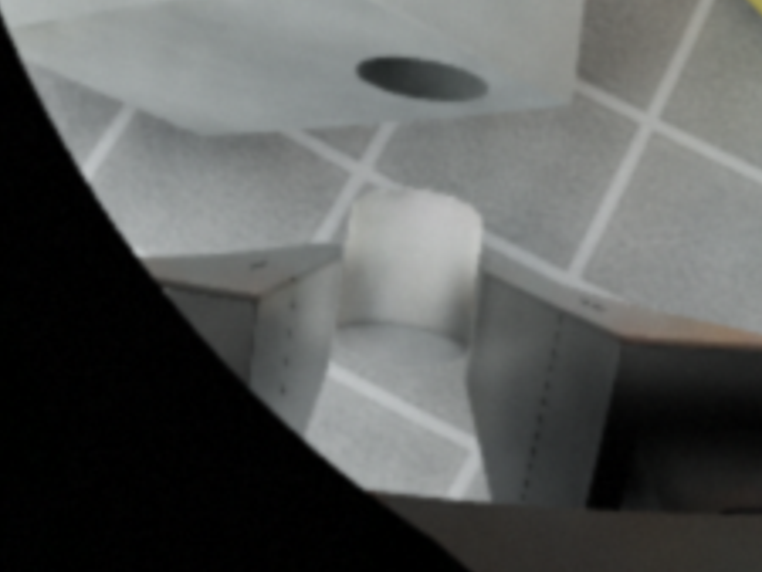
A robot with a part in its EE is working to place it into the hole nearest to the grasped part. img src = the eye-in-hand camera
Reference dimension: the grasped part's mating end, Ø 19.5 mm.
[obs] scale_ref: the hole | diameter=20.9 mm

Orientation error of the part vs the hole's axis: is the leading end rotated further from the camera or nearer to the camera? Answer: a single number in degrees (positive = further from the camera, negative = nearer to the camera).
13
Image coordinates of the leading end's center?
(417, 216)
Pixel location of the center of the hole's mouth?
(421, 80)
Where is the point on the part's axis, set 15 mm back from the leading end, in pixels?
(403, 307)
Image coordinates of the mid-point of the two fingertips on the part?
(415, 278)
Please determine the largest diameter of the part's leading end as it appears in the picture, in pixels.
130
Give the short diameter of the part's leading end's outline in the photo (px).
52
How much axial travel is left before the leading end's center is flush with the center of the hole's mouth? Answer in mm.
21.6 mm
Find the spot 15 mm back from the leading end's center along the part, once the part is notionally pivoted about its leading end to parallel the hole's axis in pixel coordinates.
(401, 312)
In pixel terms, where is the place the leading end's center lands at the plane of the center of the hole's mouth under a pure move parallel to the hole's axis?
(439, 83)
